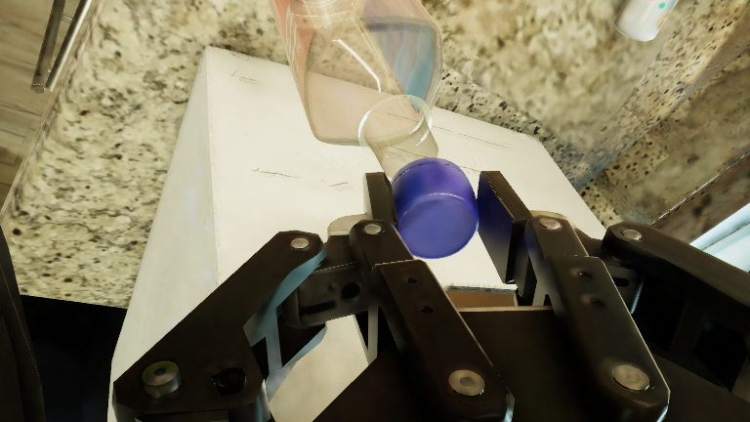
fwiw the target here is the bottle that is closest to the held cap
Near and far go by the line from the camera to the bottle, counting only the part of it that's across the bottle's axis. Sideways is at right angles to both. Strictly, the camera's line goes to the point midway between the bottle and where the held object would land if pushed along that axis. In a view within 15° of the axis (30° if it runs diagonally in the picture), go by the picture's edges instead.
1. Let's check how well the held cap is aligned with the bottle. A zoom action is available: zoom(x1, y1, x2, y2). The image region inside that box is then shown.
zoom(340, 100, 520, 280)
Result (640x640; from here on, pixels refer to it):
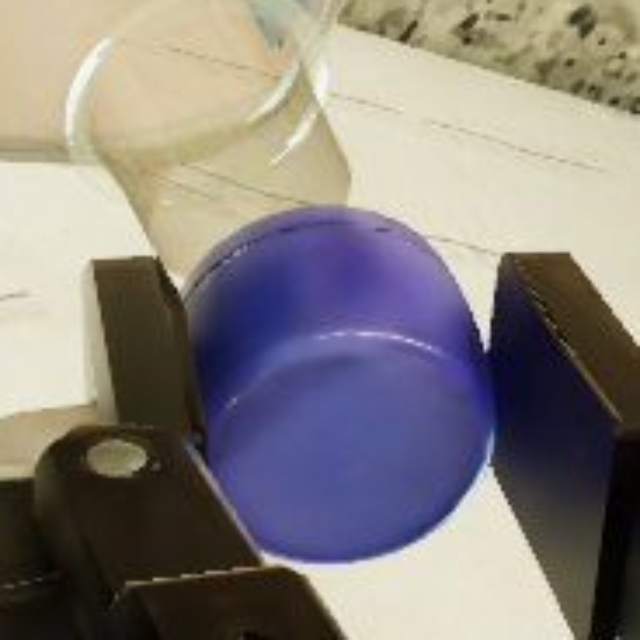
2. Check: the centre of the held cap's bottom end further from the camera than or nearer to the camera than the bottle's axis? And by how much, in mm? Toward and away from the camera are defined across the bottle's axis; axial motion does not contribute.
0 mm
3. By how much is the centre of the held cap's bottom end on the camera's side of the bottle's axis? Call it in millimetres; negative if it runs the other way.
0
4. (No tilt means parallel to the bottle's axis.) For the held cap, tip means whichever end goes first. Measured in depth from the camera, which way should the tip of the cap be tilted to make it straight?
Toward the camera
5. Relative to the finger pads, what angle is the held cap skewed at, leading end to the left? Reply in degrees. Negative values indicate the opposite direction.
0
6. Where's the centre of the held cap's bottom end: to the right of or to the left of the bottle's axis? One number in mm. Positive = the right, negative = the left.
0
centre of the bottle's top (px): [251, 208]
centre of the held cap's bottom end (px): [312, 325]
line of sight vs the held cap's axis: 36°
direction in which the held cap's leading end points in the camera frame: [-0.06, -0.60, 0.80]
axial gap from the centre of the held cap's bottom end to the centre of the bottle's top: 18 mm
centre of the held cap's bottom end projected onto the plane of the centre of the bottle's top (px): [252, 208]
